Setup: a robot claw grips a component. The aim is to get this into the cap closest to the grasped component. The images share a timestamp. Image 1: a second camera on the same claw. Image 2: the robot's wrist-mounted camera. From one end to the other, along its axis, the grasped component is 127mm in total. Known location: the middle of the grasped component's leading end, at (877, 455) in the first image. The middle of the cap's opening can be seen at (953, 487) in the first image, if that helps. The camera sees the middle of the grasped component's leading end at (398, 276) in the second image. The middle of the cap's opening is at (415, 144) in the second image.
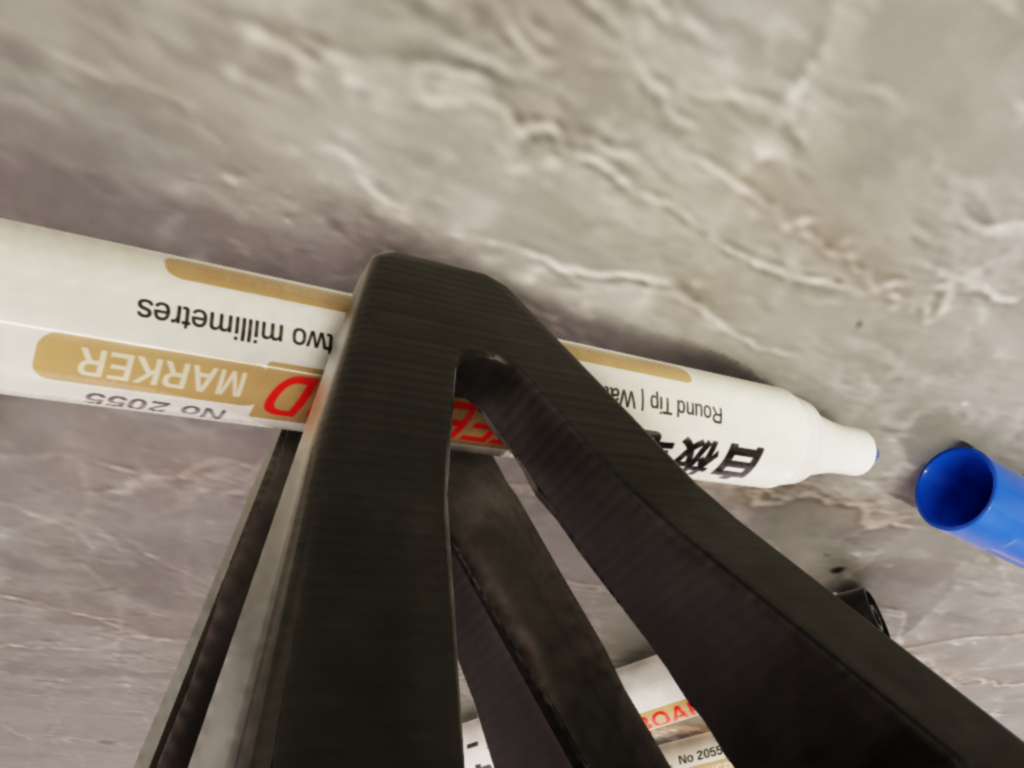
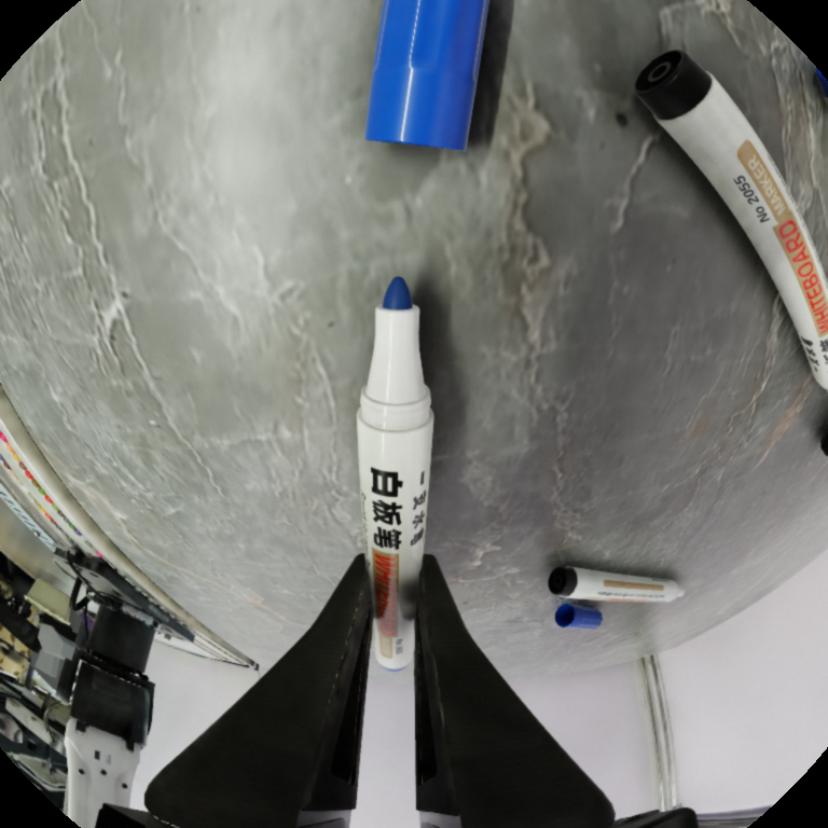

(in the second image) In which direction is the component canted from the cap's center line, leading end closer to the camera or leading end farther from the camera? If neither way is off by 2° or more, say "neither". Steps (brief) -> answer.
Leading end at (398, 276)
50 mm back along its center line: (394, 518)
If it were straight, that would be at (379, 481)
The difference has a component of 39.1 px closer to the camera
At about 3.57 px/mm, that's 39.1 / 3.57 = 11.0 mm
Its rear end leans asin(11.0 / 50) = 13° that way, so its leading end points farther from the camera
Answer: Farther
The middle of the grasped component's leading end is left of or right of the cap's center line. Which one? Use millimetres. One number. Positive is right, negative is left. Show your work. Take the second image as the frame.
Leading end at (398, 276), cap at (415, 144)
Gap along the axis ≈ 20.3 mm
Pushed straight in, it lands at (414, 144)
Its miss has a component of 0.9 px left
Scale that way ≈ 7.34 px/mm
Offset = 0.9 / 7.34 = 0.1 mm
Answer: -0.1
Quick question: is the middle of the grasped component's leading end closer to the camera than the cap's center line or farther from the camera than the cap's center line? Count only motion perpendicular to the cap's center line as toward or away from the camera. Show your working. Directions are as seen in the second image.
The second image: leading end at (398, 276), cap at (415, 144)
The first image: leading end at (877, 455), cap at (953, 487)
Let g be the gap along the axis, d the offset away from the second image's camera, and s the offset to the right in the second image
s ≈ -0.1 mm
In the second image it looks 20.2 mm out along the axis: 1.0 g + 0.01 d = 20.2
In the first image it looks 11.0 mm out along the axis: 0.61 g + 0.67 d + 0.43 s = 11.0
Solving: g = 20.2 mm, d = -1.9 mm
Answer: Closer
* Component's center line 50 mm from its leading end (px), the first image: (616, 411)
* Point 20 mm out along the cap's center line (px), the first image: (873, 446)
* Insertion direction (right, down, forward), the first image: [0.82, 0.36, 0.44]
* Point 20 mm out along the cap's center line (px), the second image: (399, 270)
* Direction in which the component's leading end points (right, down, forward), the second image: [0.04, -0.87, -0.48]
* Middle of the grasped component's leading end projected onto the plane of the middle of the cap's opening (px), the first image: (959, 497)
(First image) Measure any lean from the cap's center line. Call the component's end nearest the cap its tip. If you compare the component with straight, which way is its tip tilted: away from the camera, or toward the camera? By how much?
Away from the camera, 8 degrees
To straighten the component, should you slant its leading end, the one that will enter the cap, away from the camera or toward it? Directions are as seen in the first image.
toward
